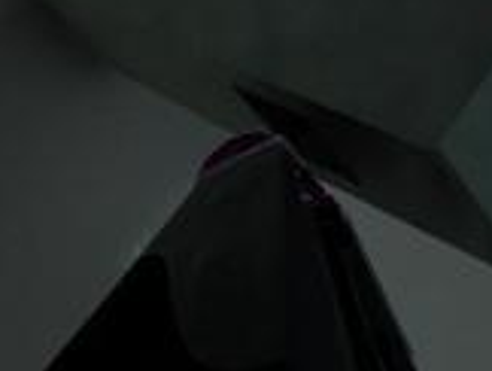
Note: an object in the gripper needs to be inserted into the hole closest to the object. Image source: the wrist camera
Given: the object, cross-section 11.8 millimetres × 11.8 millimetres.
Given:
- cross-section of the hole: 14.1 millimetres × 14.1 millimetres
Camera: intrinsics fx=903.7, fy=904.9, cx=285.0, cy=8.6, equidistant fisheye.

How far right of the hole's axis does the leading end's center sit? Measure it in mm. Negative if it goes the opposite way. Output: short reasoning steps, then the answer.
Leading end at (306, 168), hole at (296, 135)
Gap along the axis ≈ 2.4 mm
Pushed straight in, it lands at (319, 152)
Its miss has a component of 27.7 px right
Scale that way ≈ 8.91 px/mm
Offset = 27.7 / 8.91 = 3.1 mm
Final answer: 3.1
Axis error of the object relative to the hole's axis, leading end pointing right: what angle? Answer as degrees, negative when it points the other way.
9
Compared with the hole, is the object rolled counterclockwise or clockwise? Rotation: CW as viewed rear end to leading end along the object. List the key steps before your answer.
Across its leading end, its midline runs from (279, 139) to (335, 200)
Matched to the hole, that would run from (282, 143) to (331, 196)
So it's rolled about 8° clockwise
Final answer: clockwise
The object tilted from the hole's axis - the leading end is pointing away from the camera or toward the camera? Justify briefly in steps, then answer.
If it were straight, the object would be seen about 80° from end-on
It's seen about 90° from end-on
Its rear end leans 90 - 80 = 10° away from the camera, so its leading end points toward the camera
Final answer: toward
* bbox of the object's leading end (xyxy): [255, 113, 356, 222]
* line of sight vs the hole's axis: 78 deg
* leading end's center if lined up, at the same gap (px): (283, 152)
